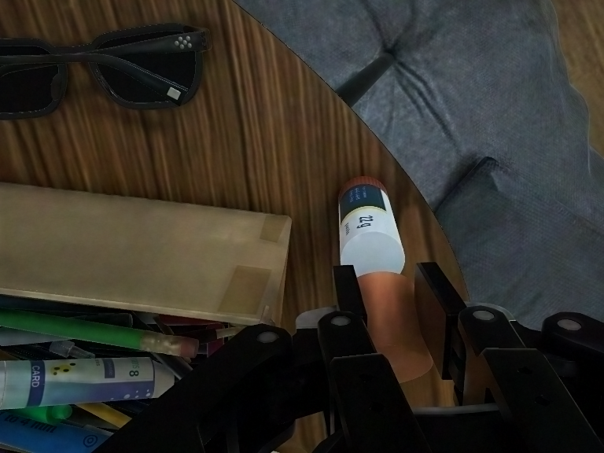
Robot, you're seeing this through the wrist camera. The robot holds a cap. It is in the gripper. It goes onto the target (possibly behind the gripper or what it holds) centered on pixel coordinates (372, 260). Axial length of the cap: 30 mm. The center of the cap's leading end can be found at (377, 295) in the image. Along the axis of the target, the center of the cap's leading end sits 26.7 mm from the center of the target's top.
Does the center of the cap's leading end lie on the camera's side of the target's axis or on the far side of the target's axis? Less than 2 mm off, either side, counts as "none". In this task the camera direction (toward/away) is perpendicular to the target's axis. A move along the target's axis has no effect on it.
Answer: none
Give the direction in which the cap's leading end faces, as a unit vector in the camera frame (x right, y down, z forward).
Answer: [-0.03, -0.71, 0.71]
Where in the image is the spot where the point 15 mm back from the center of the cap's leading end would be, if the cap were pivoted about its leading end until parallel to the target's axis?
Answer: (381, 318)
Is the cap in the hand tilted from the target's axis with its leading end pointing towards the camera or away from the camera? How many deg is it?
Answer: 21.7° towards
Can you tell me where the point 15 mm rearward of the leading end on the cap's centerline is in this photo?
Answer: (383, 329)
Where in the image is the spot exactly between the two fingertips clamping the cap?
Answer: (383, 289)
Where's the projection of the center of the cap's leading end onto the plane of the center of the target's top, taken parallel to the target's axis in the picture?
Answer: (372, 261)
